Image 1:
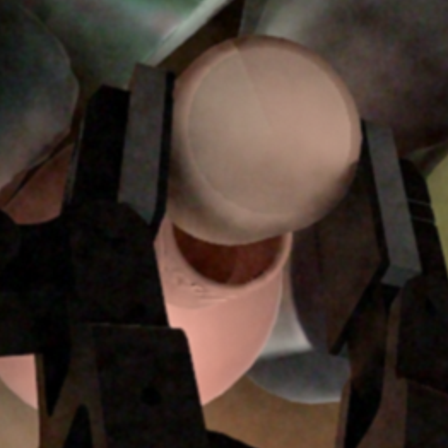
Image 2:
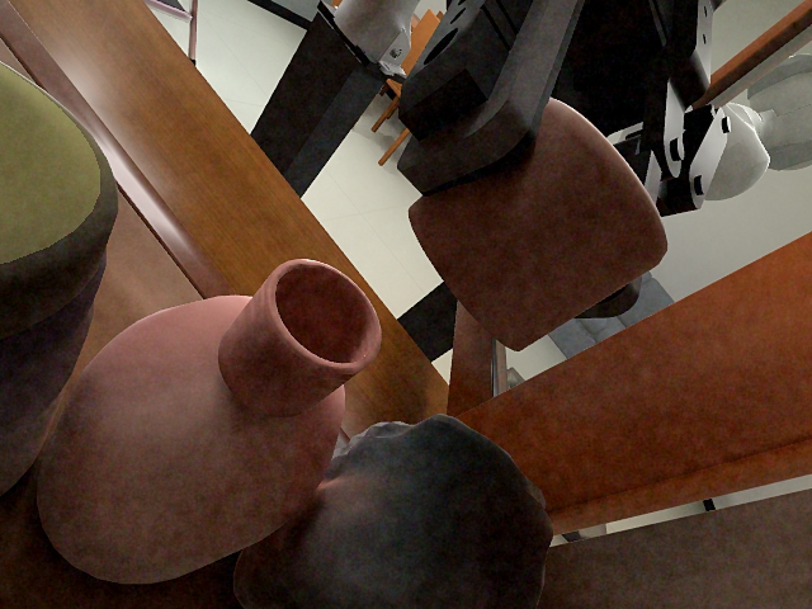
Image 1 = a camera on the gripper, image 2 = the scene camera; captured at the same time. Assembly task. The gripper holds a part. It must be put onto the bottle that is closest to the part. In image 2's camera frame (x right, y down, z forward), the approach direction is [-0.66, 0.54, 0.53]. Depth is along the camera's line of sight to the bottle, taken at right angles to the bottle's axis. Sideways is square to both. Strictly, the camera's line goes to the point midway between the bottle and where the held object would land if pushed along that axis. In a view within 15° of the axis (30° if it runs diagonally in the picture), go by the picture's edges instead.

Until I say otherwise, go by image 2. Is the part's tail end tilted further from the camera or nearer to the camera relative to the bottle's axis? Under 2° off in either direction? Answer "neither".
further
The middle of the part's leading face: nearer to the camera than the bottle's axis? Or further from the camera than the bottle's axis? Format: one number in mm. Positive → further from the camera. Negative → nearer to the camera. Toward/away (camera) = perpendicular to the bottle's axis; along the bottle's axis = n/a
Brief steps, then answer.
Image 2: leading end at (468, 275), bottle at (329, 311)
Image 1: leading end at (229, 154), bottle at (228, 223)
Let g be the gap along the axis, d the offset away from image 2's camera, and s the offset downward in image 2
s ≈ 13.1 mm
In image 2 it looks 23.2 mm out along the axis: 0.75 g + 0.66 d - 0.07 s = 23.2
In image 1 it looks 6.0 mm out along the axis: 0.42 g - 0.85 d - 0.32 s = 6.0
Solving: g = 29.8 mm, d = 2.7 mm
Answer: 2.7
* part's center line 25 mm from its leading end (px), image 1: (265, 132)
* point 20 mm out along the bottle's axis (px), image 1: (266, 203)
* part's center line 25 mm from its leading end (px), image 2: (588, 184)
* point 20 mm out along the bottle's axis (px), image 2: (385, 258)
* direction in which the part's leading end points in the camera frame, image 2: [-0.73, 0.57, 0.37]
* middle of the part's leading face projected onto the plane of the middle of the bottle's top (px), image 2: (373, 350)
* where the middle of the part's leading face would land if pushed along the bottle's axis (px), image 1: (176, 189)
